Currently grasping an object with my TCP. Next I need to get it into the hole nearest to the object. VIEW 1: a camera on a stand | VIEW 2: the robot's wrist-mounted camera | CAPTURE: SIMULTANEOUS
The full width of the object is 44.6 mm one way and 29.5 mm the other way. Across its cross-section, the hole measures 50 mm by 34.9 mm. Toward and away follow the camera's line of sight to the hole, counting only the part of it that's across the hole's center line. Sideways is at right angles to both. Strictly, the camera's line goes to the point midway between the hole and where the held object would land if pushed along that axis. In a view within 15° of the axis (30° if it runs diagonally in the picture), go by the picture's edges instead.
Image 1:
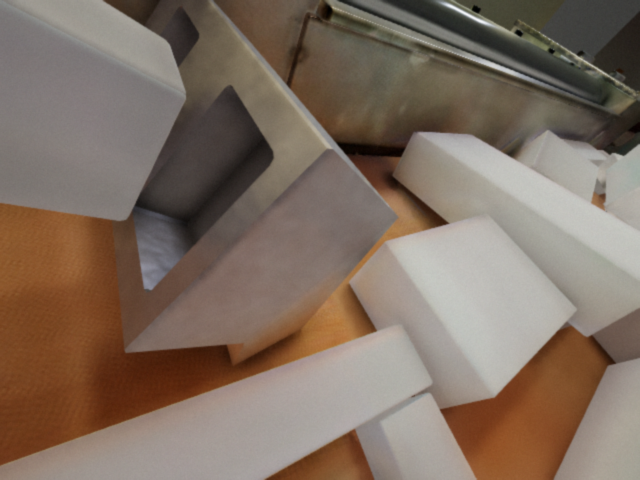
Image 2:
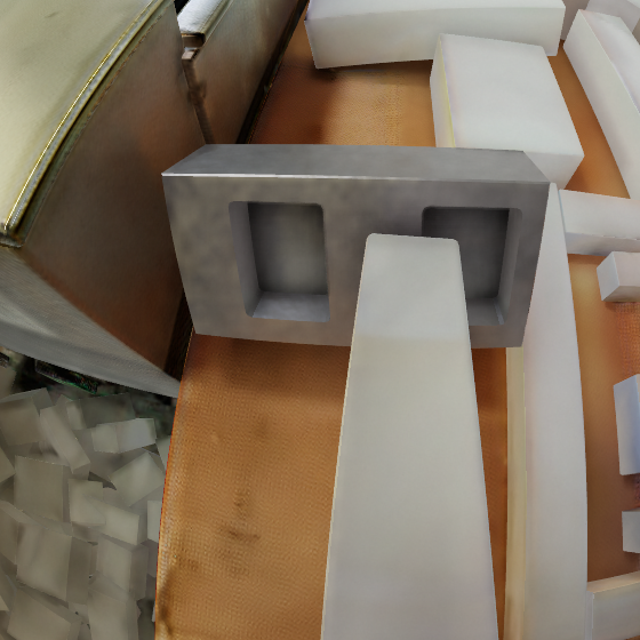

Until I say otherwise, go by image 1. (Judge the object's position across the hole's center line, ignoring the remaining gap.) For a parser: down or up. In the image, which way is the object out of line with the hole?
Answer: up

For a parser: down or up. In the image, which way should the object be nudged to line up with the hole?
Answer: down

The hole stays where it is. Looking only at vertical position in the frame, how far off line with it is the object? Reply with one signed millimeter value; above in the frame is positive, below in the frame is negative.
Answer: +7.7 mm

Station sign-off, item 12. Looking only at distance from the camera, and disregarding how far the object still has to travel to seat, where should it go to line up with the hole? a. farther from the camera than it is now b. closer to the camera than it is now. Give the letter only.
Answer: b

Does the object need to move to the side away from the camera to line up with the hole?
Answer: No

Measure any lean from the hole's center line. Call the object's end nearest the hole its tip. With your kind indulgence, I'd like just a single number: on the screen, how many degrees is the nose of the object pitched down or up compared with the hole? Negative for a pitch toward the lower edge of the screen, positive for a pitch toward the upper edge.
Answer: +9°

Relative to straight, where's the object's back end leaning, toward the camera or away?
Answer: It's leaning away from the camera.

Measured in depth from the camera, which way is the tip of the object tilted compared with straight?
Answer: Toward the camera

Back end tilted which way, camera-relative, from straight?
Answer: Away from the camera.
